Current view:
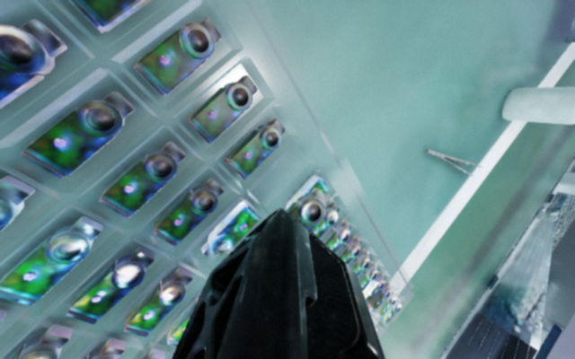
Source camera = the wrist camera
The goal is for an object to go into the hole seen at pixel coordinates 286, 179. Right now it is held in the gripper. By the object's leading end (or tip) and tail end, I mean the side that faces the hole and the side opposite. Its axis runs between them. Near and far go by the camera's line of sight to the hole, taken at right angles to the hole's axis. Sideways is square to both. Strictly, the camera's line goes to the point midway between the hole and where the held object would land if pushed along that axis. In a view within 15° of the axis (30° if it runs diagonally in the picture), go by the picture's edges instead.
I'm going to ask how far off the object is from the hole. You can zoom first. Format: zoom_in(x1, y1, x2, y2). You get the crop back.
zoom_in(140, 100, 330, 290)
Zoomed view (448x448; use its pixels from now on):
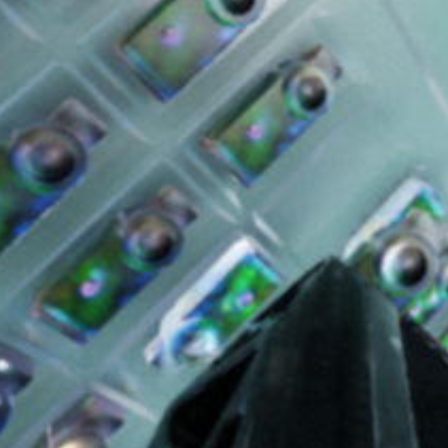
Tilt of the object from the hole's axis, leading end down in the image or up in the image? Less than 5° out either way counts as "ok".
ok
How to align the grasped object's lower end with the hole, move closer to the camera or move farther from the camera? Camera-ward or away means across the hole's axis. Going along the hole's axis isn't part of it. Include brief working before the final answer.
Leading end at [367, 280], hole at [346, 188]
Gap along the axis ≈ 24.5 mm
Pushed straight in, it lands at [309, 233]
Its miss has a component of 4.9 px closer to the camera
Scale that way ≈ 3.53 px/mm
Offset = 4.9 / 3.53 = 1.4 mm
Final answer: Farther
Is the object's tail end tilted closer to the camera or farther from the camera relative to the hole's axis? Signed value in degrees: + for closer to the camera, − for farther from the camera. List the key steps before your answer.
Leading end at [367, 280]
10 mm back along its center line: [384, 295]
If it were straight, that would be at [398, 305]
The difference has a component of 14.4 px closer to the camera
At about 4.01 px/mm, that's 14.4 / 4.01 = 3.6 mm
Its tail end leans asin(3.6 / 10) = 21° that way, so its leading end points farther from the camera
Final answer: 21
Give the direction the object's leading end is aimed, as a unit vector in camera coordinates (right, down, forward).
[-0.26, -0.08, 0.96]
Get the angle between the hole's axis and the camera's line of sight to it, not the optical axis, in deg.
36°
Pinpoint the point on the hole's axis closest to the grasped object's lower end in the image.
[411, 226]
